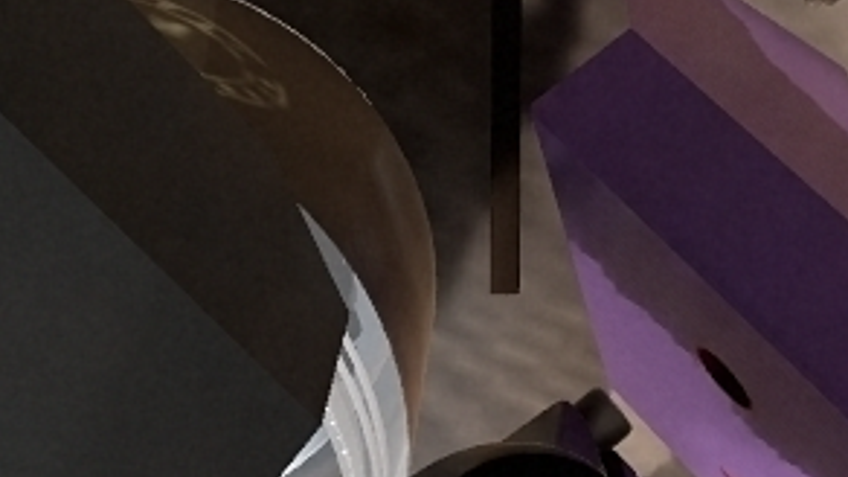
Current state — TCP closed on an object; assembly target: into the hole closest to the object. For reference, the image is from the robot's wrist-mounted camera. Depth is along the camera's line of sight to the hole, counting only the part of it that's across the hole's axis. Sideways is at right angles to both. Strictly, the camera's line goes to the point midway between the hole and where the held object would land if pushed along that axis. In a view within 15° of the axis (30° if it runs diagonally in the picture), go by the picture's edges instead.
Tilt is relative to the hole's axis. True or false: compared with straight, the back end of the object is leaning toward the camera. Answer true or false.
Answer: false
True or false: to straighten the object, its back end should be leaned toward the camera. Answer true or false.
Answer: true
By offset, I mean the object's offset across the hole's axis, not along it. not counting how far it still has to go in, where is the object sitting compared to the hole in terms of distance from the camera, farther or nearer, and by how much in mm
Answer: nearer, 2.6 mm
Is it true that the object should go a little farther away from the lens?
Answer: Yes
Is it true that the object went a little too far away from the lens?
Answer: No
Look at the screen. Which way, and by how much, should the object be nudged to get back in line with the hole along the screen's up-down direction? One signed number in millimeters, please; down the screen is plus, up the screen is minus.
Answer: +5.6 mm
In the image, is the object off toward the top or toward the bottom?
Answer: Top
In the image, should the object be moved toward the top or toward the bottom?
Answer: Bottom
